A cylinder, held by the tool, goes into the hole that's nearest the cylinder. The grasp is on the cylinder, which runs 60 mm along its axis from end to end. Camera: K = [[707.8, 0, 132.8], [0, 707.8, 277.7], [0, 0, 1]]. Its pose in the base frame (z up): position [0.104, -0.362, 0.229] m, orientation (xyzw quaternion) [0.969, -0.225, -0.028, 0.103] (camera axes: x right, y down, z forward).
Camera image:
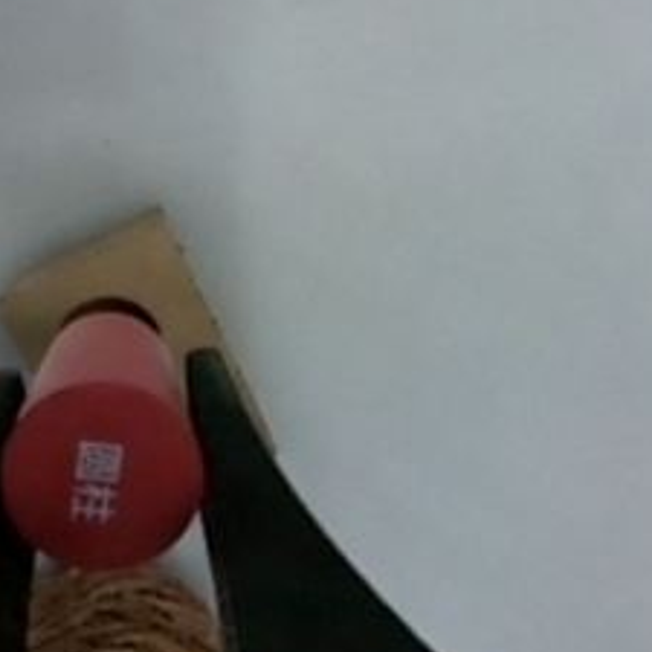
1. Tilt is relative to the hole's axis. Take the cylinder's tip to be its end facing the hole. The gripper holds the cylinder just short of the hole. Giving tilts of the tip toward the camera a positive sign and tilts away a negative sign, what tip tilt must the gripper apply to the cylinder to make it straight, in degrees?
+5°
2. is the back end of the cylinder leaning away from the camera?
no
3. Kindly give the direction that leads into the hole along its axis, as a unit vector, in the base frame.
[0.00, 0.00, -1.00]
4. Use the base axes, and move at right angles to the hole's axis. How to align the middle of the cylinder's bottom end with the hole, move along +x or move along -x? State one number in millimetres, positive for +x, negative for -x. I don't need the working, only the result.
-3.8
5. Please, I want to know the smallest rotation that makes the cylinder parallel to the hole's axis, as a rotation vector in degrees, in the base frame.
[4, -2, 0]
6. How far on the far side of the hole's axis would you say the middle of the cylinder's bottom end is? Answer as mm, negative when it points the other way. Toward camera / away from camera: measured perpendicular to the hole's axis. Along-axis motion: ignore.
-5.6
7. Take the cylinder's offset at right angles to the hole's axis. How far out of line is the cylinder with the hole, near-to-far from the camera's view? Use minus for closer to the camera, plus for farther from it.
-5.6 mm
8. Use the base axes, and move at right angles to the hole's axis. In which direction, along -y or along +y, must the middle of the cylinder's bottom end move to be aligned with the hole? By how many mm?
4.2 mm -y
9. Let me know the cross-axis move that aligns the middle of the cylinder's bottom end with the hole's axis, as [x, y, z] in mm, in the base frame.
[-3.8, -4.2, 0.0]
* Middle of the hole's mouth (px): [108, 348]
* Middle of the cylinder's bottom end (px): [108, 374]
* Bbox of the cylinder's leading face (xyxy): [44, 312, 172, 435]
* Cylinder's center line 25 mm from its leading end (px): [103, 408]
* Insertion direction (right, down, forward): [0.01, -0.21, 0.98]
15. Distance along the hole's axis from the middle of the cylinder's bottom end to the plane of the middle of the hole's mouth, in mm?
Hard to tell at this size: roughly 19 to 40 mm. A closer look would help.
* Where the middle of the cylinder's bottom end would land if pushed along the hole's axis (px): [114, 329]
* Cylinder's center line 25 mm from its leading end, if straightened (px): [103, 419]
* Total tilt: 5 degrees
